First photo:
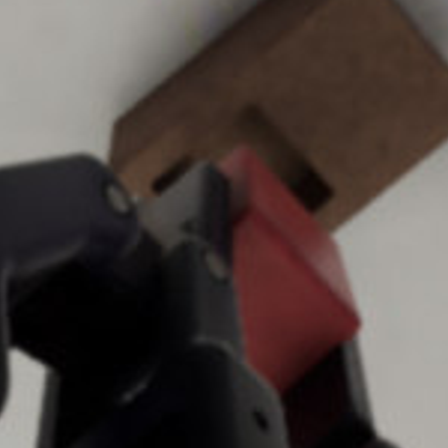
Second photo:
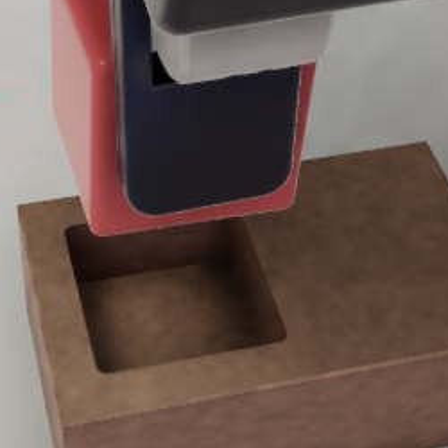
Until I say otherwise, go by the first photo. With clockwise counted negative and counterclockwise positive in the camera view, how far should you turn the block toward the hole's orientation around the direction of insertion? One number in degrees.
-1.5°
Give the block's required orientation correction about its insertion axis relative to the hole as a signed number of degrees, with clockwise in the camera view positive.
1.5°
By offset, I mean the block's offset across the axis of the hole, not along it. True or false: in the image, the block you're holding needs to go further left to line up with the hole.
False
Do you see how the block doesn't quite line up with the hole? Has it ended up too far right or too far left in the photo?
It's ended up too far left.
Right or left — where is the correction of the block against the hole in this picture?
Right
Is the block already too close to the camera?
Yes
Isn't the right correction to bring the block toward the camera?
No
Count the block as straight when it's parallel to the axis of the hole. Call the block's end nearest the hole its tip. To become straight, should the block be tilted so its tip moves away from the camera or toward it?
It should be tilted so its tip moves toward the camera.
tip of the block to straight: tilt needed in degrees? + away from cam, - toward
-5.3°
